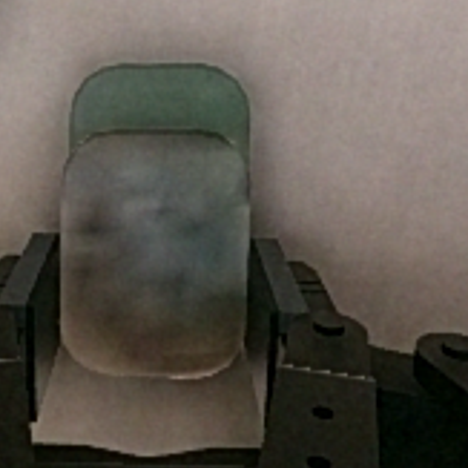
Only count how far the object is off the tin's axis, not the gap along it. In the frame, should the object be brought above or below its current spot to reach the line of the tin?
Above
